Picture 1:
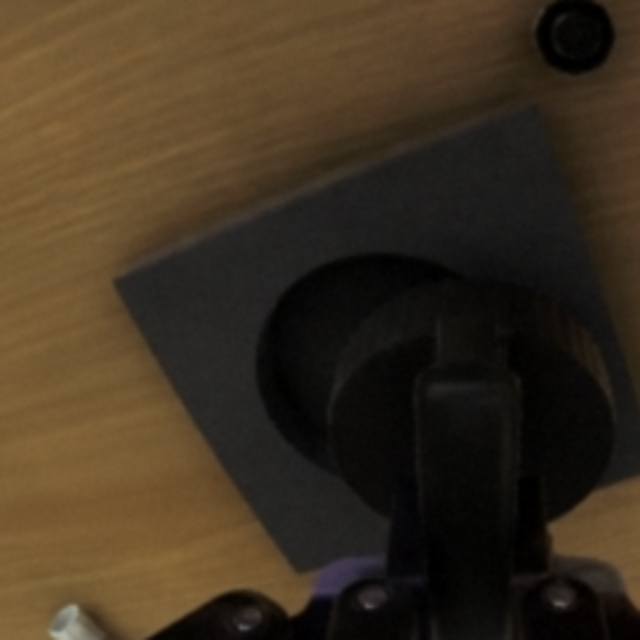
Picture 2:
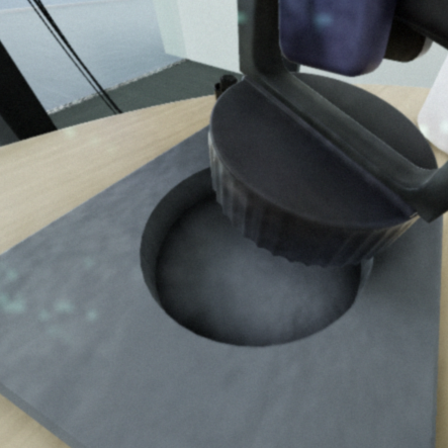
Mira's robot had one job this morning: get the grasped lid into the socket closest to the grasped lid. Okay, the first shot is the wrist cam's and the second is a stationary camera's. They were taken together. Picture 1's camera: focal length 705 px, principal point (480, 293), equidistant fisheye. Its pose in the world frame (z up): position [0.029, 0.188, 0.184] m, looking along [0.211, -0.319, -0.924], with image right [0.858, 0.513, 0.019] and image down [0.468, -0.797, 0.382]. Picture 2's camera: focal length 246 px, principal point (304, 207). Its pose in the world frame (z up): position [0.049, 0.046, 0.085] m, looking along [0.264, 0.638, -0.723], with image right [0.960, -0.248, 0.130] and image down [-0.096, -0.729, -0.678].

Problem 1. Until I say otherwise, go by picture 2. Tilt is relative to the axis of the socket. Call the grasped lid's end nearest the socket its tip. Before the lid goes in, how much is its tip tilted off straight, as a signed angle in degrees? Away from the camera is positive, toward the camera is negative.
+6°

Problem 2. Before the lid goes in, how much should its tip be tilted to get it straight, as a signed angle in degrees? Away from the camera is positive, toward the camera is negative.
-6°

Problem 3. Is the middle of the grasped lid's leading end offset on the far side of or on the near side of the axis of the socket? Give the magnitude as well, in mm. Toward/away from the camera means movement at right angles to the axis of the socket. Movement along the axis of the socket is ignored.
far side, 17.5 mm

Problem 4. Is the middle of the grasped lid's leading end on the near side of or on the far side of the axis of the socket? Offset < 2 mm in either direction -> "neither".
far side

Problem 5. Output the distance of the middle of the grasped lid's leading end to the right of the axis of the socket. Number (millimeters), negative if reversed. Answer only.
14.3

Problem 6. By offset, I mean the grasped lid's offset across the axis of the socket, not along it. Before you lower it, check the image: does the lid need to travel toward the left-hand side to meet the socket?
Yes

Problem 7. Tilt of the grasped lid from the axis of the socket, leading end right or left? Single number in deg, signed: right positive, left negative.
-5

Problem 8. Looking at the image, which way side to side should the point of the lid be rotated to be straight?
Right
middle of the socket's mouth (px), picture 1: (386, 381)
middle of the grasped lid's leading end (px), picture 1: (471, 393)
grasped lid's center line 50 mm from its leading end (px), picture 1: (470, 544)
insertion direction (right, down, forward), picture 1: [-0.02, -0.38, 0.92]
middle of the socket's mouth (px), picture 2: (265, 224)
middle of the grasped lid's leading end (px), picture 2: (313, 178)
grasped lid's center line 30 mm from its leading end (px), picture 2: (341, 101)
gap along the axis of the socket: 7.7 mm
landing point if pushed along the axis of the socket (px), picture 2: (310, 193)
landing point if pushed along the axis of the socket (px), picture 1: (471, 378)

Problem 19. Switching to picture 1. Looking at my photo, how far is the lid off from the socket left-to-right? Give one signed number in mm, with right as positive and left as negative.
+22.4 mm

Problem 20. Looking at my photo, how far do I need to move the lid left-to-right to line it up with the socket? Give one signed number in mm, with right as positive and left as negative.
-22.4 mm
